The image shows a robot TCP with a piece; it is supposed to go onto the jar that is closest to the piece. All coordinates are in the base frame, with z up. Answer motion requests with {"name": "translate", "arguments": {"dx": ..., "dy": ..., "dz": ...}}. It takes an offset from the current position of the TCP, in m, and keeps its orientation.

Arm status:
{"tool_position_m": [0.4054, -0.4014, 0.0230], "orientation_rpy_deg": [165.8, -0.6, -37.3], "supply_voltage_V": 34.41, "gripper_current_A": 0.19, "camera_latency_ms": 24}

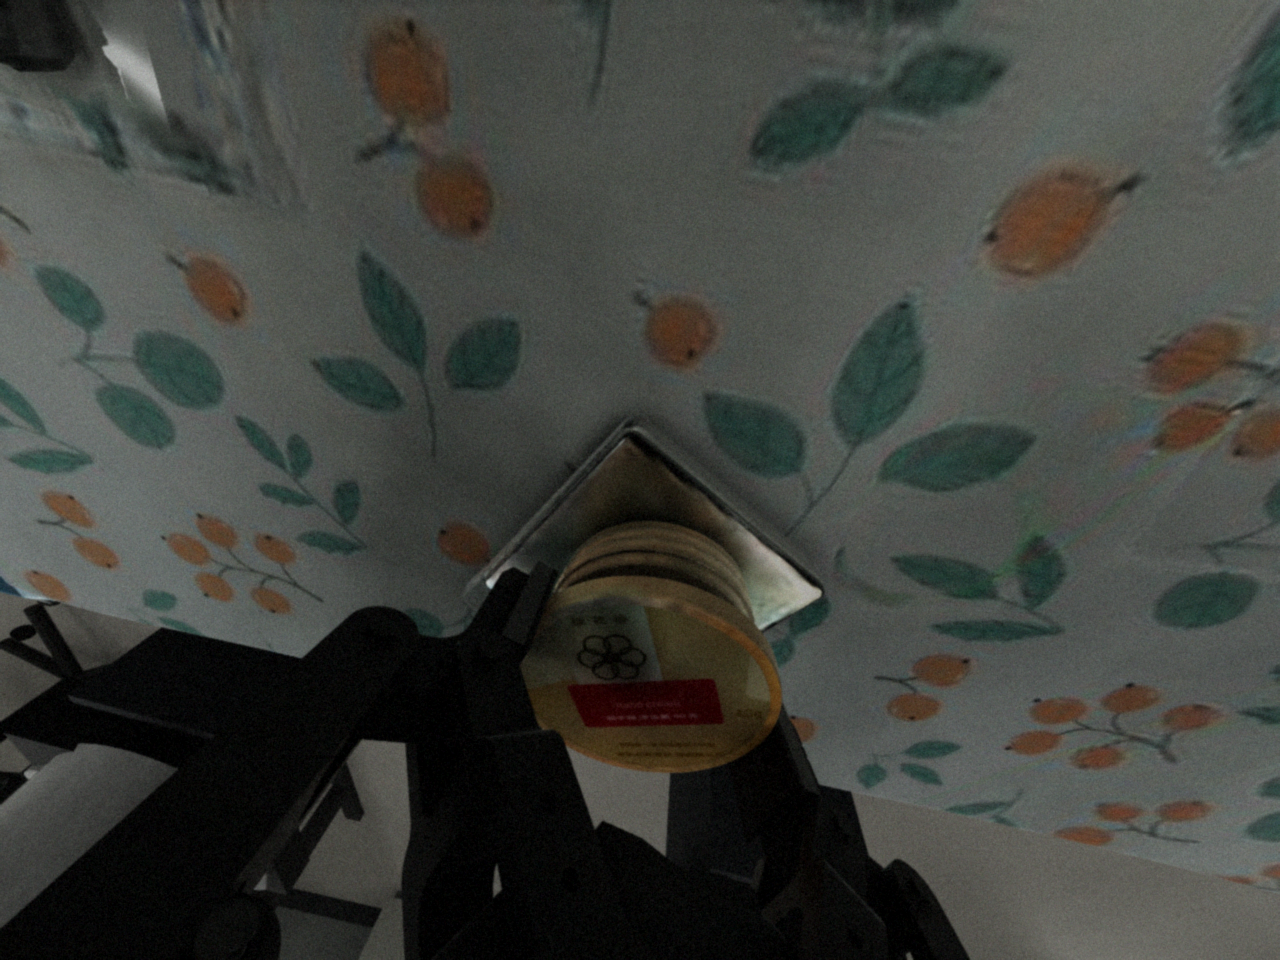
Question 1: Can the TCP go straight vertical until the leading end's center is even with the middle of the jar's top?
{"name": "translate", "arguments": {"dx": 0.0000, "dy": 0.0000, "dz": -0.0206}}
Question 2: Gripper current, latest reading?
0.19 A
